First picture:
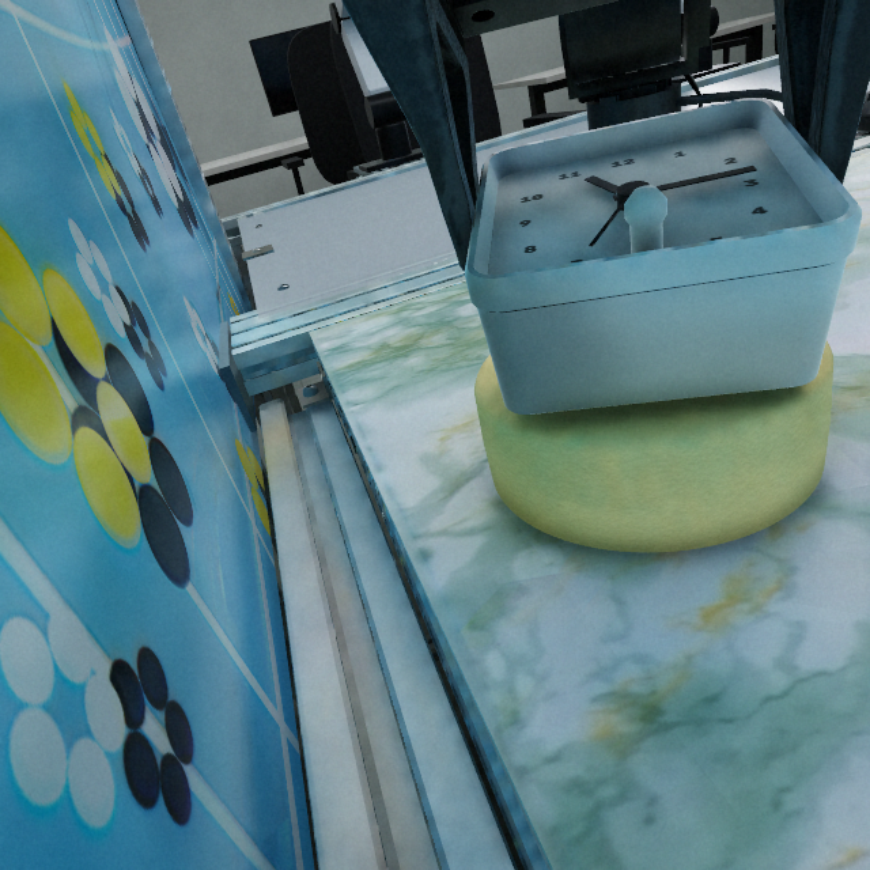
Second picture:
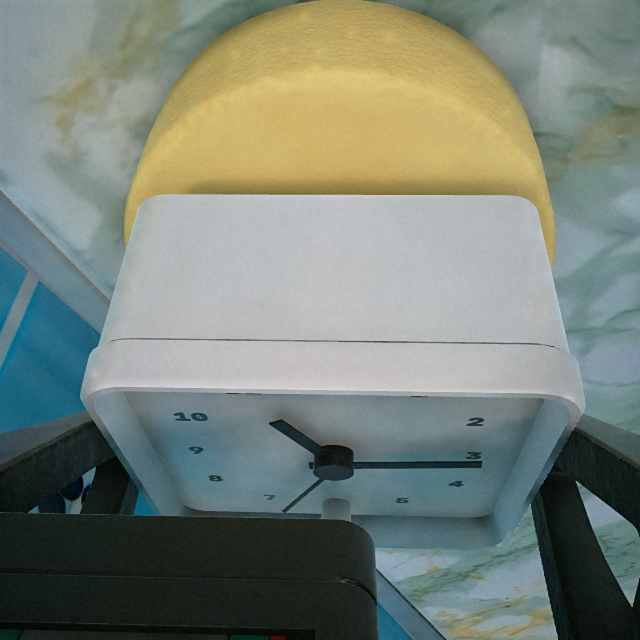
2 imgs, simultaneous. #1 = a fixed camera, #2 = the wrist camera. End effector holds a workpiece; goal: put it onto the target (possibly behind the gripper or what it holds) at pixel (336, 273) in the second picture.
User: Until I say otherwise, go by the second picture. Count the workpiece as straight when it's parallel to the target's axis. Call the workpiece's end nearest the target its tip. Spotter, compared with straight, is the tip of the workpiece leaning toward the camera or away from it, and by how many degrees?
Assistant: Toward the camera, 12°
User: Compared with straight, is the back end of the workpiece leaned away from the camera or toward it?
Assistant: Away from the camera
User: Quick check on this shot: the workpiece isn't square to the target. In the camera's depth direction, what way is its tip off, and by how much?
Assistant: Toward the camera, 12°
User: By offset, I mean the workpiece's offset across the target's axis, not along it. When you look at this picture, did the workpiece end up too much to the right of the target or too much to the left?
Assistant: right
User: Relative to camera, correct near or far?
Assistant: Near
